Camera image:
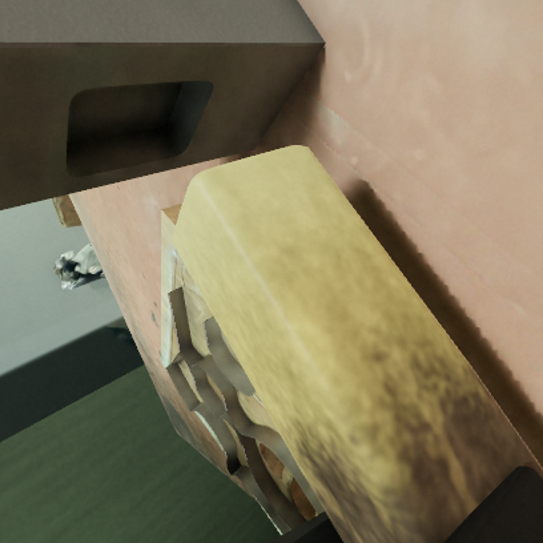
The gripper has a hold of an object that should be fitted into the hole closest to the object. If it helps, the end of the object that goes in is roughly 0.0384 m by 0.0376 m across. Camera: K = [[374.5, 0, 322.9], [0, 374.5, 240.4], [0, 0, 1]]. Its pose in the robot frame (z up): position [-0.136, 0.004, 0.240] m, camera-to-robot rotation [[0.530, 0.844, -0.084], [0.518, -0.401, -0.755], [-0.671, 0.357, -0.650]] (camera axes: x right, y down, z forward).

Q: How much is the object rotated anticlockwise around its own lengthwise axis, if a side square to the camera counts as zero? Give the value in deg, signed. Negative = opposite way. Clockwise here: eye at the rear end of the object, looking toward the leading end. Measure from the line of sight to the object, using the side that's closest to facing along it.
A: -31
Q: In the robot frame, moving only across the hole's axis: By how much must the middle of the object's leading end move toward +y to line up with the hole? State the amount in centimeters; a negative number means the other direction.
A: -0.8
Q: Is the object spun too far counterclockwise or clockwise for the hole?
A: Counterclockwise
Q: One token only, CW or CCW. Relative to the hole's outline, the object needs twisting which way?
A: CW
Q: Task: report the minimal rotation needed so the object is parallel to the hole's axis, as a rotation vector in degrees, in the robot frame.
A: [0, 1, -4]
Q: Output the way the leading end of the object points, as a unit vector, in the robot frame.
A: [-1.00, -0.06, -0.01]
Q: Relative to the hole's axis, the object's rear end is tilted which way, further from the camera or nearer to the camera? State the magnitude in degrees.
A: 3° nearer
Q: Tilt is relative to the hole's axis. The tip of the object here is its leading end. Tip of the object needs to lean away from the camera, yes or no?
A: No
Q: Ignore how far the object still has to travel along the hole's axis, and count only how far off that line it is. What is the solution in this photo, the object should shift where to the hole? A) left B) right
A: A
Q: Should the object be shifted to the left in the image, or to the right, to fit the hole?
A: It should be shifted to the left.
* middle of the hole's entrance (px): [141, 130]
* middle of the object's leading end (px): [235, 190]
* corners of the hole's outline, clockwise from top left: [68, 89], [218, 78], [184, 154], [65, 180]
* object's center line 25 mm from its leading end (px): [281, 261]
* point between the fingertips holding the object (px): [474, 481]
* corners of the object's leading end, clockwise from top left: [187, 170], [306, 137], [265, 202], [168, 239]
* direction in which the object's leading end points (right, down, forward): [-0.55, -0.82, 0.14]
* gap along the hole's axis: 3.0 cm
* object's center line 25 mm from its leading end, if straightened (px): [280, 262]
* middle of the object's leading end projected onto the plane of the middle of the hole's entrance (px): [184, 106]
